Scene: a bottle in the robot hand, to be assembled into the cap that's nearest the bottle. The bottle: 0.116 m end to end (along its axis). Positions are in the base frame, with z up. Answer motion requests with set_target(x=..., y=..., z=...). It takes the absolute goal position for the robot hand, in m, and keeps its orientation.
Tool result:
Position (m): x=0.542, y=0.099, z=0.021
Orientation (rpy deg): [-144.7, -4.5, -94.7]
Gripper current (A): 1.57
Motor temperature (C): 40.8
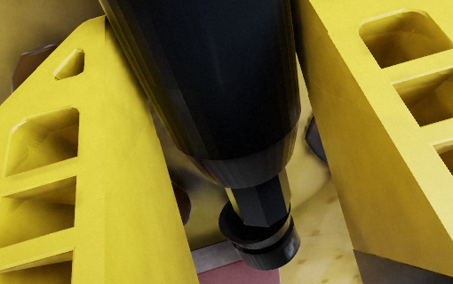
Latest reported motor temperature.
40.8 C
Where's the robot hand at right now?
x=0.542, y=0.099, z=0.021
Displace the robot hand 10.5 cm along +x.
set_target(x=0.647, y=0.099, z=0.021)
